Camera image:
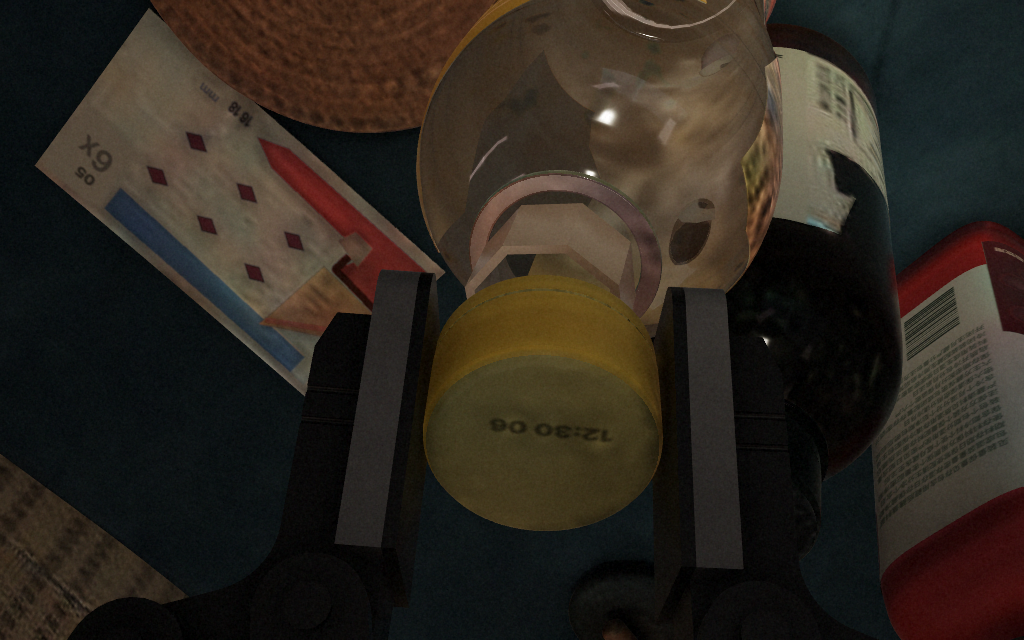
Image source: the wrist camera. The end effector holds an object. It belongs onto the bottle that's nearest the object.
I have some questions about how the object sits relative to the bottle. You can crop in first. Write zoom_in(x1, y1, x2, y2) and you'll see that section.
zoom_in(350, 120, 760, 530)
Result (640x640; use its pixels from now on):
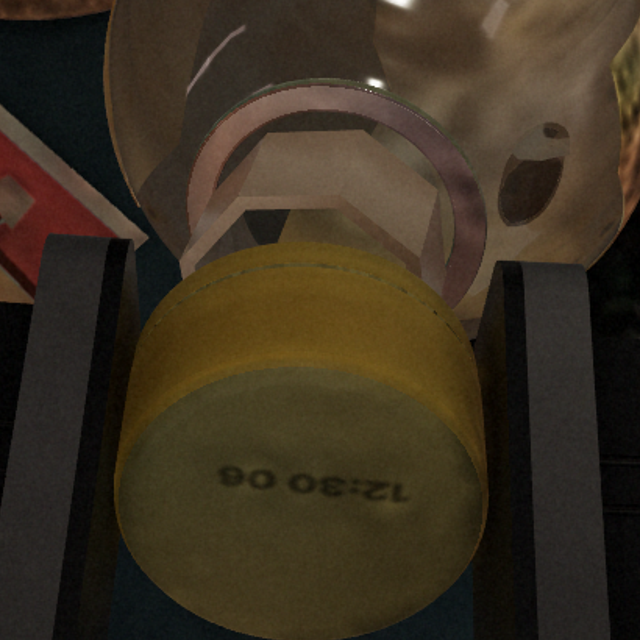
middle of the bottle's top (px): [303, 303]
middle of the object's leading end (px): [304, 384]
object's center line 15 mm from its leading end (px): [299, 497]
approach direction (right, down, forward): [0.21, -0.54, 0.82]
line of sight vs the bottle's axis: 34.6°
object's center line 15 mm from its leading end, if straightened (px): [269, 490]
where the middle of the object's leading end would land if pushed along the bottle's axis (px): [334, 291]
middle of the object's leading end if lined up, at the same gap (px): [270, 396]
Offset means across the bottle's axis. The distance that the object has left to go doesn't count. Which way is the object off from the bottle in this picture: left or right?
right
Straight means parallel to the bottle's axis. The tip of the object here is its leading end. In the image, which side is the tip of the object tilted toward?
Left
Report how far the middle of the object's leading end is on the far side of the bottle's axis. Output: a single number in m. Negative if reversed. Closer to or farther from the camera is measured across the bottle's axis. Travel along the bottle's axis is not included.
-0.003
